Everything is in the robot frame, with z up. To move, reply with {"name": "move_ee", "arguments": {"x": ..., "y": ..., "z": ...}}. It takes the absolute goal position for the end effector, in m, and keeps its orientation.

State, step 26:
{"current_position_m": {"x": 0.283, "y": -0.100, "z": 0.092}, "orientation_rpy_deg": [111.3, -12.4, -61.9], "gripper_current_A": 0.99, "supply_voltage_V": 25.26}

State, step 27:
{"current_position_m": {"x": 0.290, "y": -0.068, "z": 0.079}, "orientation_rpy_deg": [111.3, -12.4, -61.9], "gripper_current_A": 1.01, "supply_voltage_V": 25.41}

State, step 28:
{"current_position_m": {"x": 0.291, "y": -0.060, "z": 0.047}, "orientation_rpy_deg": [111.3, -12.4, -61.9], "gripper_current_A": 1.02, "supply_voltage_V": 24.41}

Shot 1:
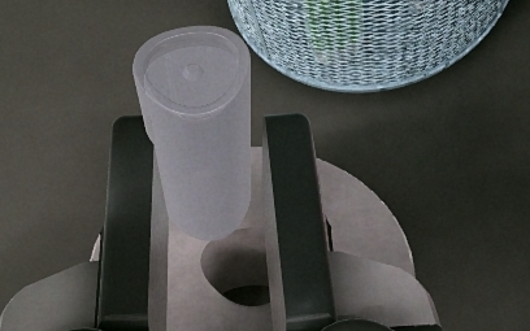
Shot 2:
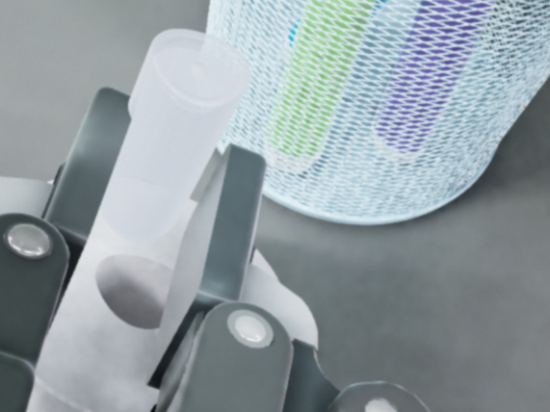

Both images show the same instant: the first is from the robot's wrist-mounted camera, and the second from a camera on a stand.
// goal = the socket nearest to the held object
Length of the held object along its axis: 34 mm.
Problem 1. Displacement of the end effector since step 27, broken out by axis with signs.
{"x": 0.001, "y": 0.008, "z": -0.032}
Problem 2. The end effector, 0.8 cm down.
{"name": "move_ee", "arguments": {"x": 0.291, "y": -0.060, "z": 0.039}}
